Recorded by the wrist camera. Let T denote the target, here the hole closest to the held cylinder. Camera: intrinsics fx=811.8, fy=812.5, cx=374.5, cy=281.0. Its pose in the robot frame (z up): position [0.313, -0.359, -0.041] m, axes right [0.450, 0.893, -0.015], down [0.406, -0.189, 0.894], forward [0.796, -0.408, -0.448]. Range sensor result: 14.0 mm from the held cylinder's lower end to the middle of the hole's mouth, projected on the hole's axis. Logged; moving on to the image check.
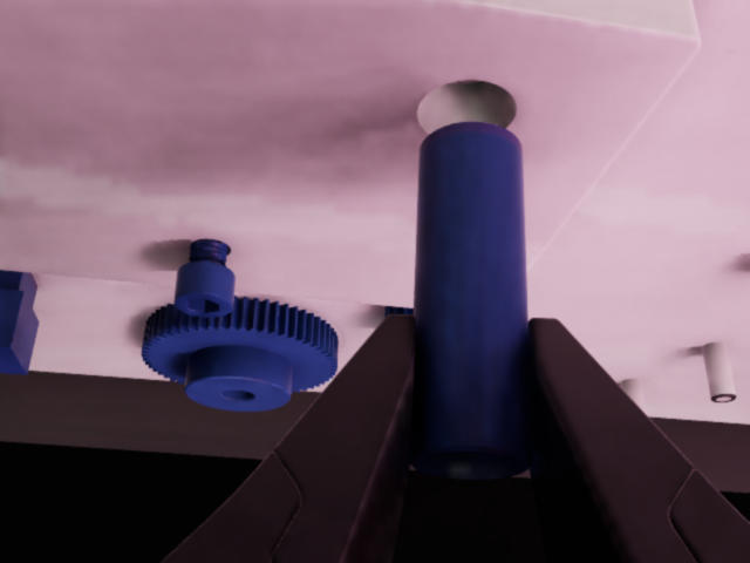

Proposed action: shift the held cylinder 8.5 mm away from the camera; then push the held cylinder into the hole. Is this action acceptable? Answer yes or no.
Yes. It's already straight, so go ahead.
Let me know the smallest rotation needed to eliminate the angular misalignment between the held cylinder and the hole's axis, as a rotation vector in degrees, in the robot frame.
[-2, 1, 0]
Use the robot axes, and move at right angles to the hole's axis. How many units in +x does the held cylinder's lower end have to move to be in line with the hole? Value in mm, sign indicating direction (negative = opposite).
7.9
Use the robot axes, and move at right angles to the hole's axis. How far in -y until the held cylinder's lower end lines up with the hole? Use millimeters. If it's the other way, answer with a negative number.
3.2
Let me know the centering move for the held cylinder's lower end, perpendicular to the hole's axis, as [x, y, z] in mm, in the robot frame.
[7.9, -3.2, 0.0]
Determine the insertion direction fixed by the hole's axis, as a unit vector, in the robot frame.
[0.00, 0.00, -1.00]
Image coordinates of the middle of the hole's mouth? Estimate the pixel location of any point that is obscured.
(466, 113)
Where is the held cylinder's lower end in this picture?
(470, 150)
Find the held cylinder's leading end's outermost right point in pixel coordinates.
(522, 148)
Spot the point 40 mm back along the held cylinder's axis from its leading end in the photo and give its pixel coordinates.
(471, 396)
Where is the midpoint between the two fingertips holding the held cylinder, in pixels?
(480, 332)
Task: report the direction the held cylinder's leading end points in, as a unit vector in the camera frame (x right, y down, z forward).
[0.05, -0.90, 0.44]
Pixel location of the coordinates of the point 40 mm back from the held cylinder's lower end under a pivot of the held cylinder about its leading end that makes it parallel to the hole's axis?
(481, 396)
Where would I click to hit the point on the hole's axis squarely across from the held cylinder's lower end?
(469, 181)
